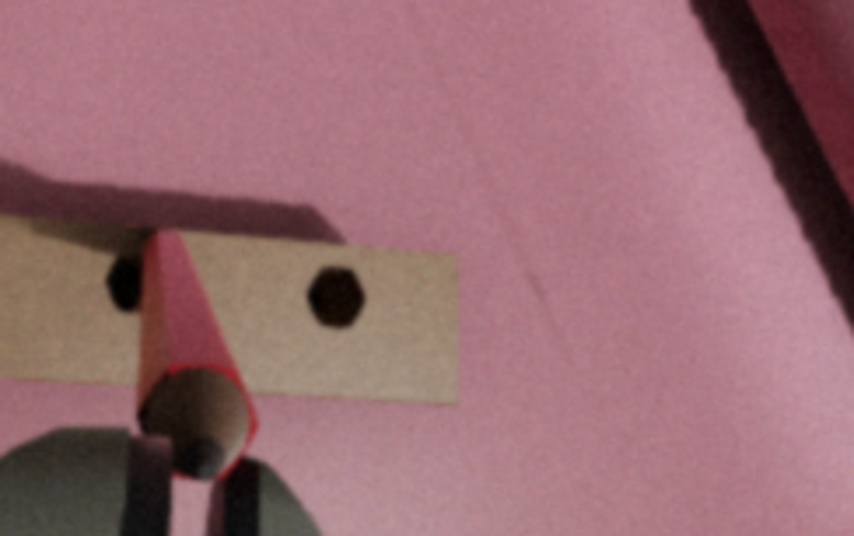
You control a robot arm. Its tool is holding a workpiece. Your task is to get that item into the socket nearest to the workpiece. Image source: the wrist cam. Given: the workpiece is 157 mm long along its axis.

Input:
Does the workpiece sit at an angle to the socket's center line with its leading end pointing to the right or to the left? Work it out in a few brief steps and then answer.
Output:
Leading end at [166, 250]
50 mm back along its center line: [171, 278]
If it were straight, that would be at [225, 230]
The difference has a component of 52.3 px to the left
At about 6.38 px/mm, that's 52.3 / 6.38 = 8.2 mm
Its rear end leans asin(8.2 / 50) = 9° that way, so its leading end points to the right
Answer: right
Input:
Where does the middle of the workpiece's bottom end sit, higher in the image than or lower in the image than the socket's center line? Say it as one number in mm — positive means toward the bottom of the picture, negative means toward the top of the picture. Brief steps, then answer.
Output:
Leading end at [166, 250], socket at [137, 281]
Gap along the axis ≈ 3.0 mm
Pushed straight in, it lands at [163, 251]
Its miss has a component of 30.0 px toward the top of the picture
Scale that way ≈ 5.21 px/mm
Offset = 30.0 / 5.21 = 5.8 mm
Answer: -5.8
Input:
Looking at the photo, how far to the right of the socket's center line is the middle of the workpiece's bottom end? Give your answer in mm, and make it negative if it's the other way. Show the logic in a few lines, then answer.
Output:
Leading end at [166, 250], socket at [137, 281]
Gap along the axis ≈ 3.0 mm
Pushed straight in, it lands at [163, 251]
Its miss has a component of 25.6 px to the right
Scale that way ≈ 5.01 px/mm
Offset = 25.6 / 5.01 = 5.1 mm
Answer: 5.1
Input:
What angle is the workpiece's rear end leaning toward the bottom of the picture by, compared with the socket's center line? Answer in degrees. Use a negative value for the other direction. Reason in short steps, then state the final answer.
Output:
Leading end at [166, 250]
50 mm back along its center line: [171, 278]
If it were straight, that would be at [225, 230]
The difference has a component of 48.3 px toward the bottom of the picture
At about 6.68 px/mm, that's 48.3 / 6.68 = 7.2 mm
Its rear end leans asin(7.2 / 50) = 8° that way, so its leading end points toward the top of the picture
Answer: 8
